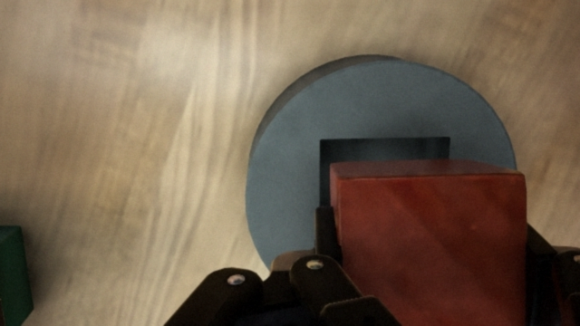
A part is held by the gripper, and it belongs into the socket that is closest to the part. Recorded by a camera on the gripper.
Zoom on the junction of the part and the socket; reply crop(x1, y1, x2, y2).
crop(270, 36, 560, 326)
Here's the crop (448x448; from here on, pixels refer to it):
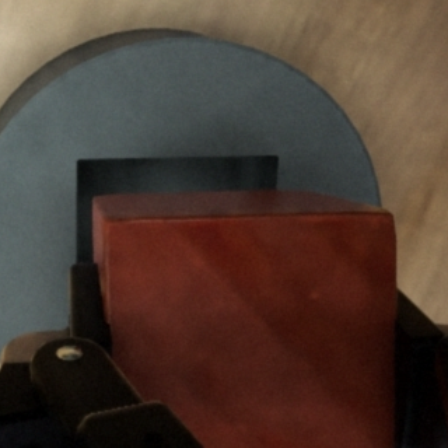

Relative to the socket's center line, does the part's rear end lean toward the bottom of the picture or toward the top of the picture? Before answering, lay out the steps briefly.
Leading end at x=198, y=295
50 mm back along its center line: x=248, y=358
If it were straight, that would be at x=273, y=409
The difference has a component of 48.3 px toward the top of the picture
At about 5.16 px/mm, that's 48.3 / 5.16 = 9.4 mm
Its rear end leans asin(9.4 / 50) = 11° that way, so its leading end points toward the bottom of the picture
Answer: up

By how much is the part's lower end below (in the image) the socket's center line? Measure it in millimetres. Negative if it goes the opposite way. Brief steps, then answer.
Leading end at x=198, y=295, socket at x=174, y=253
Gap along the axis ≈ 16.4 mm
Pushed straight in, it lands at x=182, y=270
Its miss has a component of 16.2 px toward the bottom of the picture
Scale that way ≈ 3.64 px/mm
Offset = 16.2 / 3.64 = 4.5 mm
Answer: 4.5

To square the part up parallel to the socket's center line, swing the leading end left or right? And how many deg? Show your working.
Leading end at x=198, y=295
50 mm back along its center line: x=248, y=358
If it were straight, that would be at x=273, y=409
The difference has a component of 28.0 px left
At about 5.65 px/mm, that's 28.0 / 5.65 = 5.0 mm
Its rear end leans asin(5.0 / 50) = 6° that way, so its leading end points right
Answer: 6° left

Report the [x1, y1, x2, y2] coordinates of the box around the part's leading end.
[91, 187, 305, 398]

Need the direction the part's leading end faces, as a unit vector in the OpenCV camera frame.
[0.05, -0.09, 0.99]

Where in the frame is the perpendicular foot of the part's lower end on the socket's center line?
x=190, y=278
